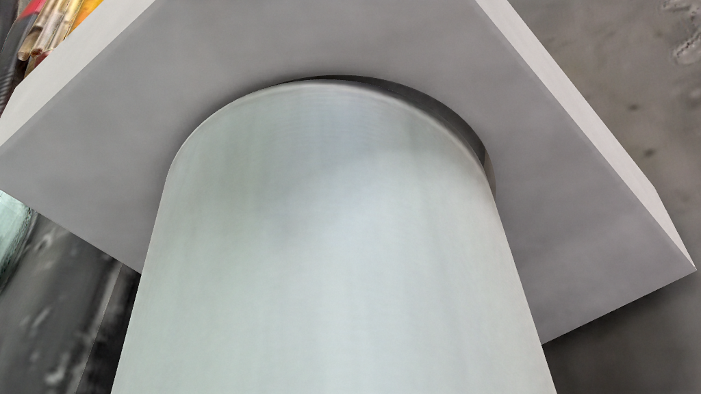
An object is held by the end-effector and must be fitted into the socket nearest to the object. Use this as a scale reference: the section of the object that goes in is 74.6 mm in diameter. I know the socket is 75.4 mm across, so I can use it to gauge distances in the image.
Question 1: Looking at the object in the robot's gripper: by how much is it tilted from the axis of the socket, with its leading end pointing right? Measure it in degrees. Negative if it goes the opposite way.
0
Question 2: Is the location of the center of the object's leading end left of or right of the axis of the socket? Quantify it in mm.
2.4 mm left
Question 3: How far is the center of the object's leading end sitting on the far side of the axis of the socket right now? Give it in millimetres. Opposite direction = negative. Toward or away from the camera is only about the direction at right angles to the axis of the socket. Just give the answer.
-2.5
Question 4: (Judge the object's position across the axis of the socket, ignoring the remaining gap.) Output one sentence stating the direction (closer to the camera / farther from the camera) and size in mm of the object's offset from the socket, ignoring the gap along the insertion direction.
The object is 2.5 mm closer to the camera.
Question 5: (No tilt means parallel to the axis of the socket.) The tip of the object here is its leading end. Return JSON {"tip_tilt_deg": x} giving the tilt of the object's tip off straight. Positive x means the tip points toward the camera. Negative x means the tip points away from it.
{"tip_tilt_deg": -5}
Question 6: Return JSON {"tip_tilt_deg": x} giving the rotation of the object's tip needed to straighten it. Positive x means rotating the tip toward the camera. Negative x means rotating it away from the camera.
{"tip_tilt_deg": 5}
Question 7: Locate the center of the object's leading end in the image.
(328, 221)
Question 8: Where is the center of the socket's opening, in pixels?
(338, 208)
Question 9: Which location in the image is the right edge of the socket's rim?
(496, 202)
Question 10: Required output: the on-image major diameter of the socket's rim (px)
318
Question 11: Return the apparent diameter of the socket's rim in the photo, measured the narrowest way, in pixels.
231
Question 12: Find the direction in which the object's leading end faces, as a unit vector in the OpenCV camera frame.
[-0.04, -0.61, 0.79]
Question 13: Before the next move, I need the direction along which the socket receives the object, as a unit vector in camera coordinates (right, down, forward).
[-0.04, -0.68, 0.73]
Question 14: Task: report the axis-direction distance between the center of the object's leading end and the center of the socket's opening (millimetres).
6.9
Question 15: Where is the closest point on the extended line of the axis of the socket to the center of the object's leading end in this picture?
(339, 228)
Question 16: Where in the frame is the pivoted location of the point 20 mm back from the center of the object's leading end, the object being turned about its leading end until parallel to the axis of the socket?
(330, 288)
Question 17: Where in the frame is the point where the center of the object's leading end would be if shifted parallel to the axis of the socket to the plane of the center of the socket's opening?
(327, 200)
